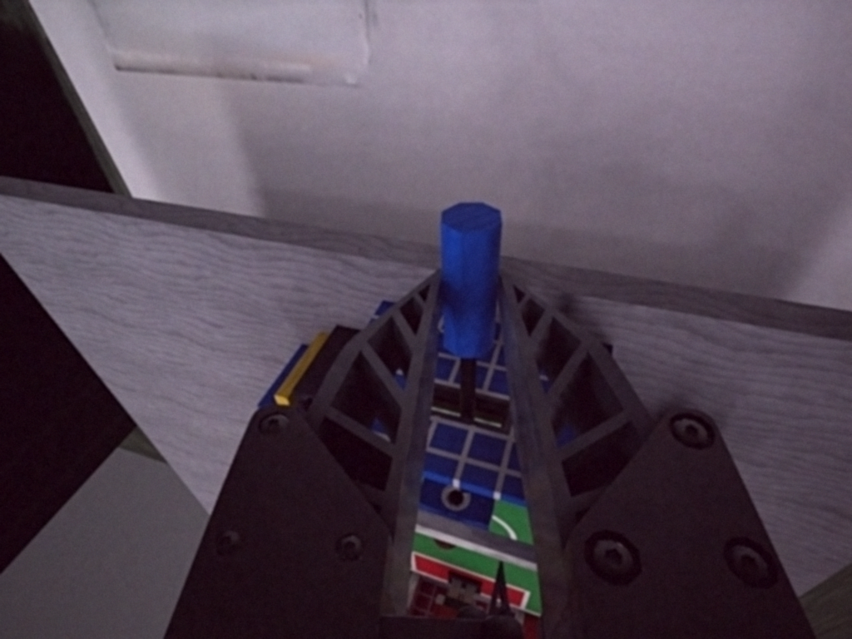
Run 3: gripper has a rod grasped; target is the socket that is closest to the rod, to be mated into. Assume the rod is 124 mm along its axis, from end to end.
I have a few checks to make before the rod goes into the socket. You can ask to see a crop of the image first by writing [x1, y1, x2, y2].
[410, 460, 510, 560]
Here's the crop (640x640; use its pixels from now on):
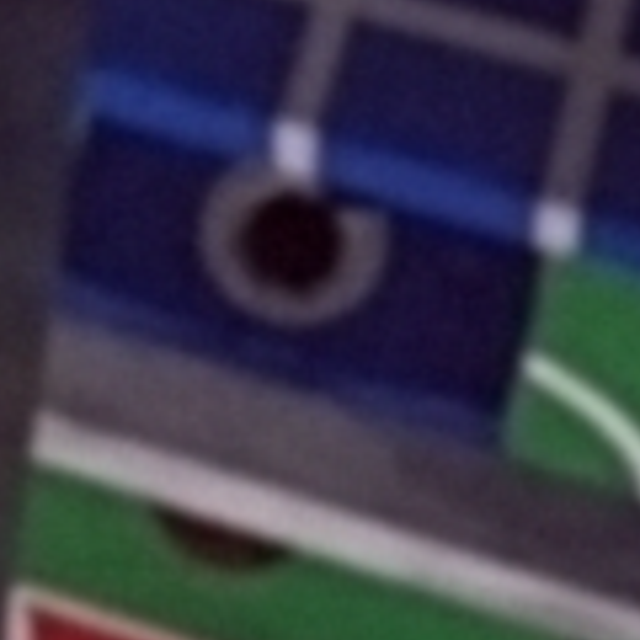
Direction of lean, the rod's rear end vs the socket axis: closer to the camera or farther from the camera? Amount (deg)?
Unclear from this view: probably between 3° closer and 32° farther. A closer look or another angle would help.
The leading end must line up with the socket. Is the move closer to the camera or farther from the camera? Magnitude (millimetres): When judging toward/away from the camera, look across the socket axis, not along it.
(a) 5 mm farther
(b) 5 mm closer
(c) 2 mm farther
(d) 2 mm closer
c
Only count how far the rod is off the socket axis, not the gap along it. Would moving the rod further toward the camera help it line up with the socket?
No
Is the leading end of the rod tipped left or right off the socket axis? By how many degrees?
Unclear from this view: probably between 21° left and 14° right. A closer look or another angle would help.
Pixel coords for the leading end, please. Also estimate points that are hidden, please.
[356, 194]
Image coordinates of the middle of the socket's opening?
[294, 233]
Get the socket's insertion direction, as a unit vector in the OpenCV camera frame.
[0.04, 0.73, 0.68]
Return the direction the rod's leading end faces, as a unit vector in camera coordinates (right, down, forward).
[0.05, 0.75, 0.66]
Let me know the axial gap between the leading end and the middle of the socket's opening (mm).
9
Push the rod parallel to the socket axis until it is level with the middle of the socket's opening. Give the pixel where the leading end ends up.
[353, 263]
